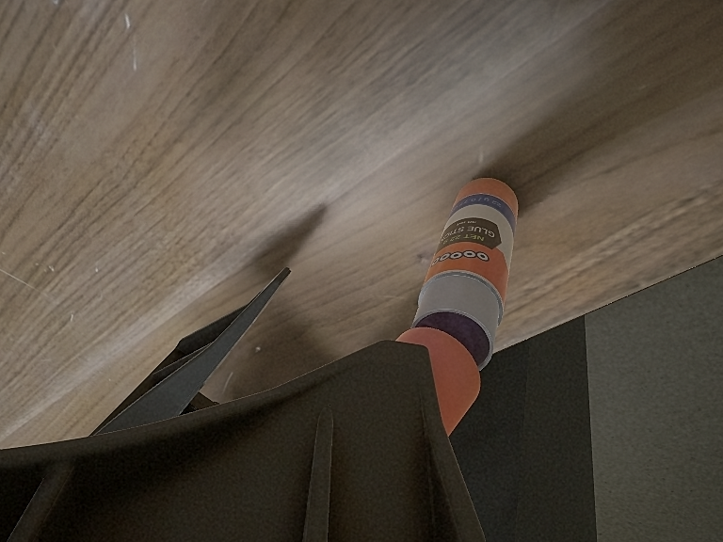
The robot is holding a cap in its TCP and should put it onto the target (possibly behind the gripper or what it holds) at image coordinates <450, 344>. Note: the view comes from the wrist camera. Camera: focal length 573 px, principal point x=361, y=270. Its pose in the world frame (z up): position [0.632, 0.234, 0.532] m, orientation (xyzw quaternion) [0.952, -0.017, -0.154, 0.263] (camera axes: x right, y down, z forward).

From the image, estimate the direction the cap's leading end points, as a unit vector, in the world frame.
[0.27, -0.09, -0.96]
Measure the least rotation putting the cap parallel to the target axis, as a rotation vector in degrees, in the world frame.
[5, 16, 0]
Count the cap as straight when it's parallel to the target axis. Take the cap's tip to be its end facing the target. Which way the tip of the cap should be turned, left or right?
It should be turned to the left.
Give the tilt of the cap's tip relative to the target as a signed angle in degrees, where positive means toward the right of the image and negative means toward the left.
+16.4°
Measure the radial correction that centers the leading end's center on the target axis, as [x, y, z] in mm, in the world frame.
[2.8, 2.2, 0.0]
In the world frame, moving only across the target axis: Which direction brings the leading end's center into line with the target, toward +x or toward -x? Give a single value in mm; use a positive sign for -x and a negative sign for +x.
-2.8
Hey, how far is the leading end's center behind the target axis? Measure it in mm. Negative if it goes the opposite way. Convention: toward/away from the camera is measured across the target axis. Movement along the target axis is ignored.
2.9
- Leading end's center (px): x=435, y=369
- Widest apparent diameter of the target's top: 86 px
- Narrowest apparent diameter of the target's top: 66 px
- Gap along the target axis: 9.2 mm
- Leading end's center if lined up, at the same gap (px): x=444, y=364
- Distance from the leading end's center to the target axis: 3.6 mm
